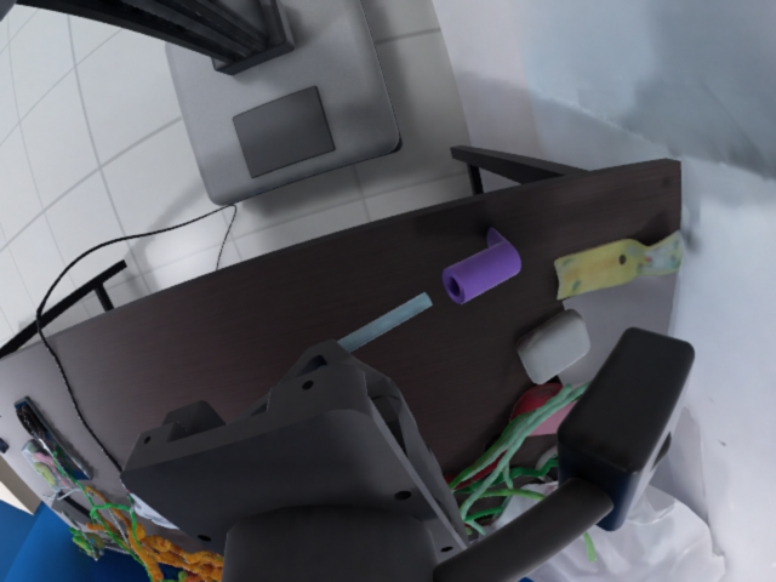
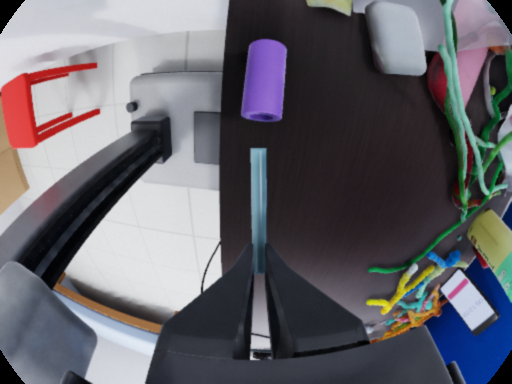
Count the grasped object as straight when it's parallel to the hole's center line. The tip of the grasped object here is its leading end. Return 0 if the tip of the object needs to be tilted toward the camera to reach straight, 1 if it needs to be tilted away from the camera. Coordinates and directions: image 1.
1

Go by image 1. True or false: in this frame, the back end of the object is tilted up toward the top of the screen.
False

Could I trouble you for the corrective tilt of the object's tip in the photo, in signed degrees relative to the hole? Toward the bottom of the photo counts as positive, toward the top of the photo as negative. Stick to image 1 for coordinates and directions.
+3°
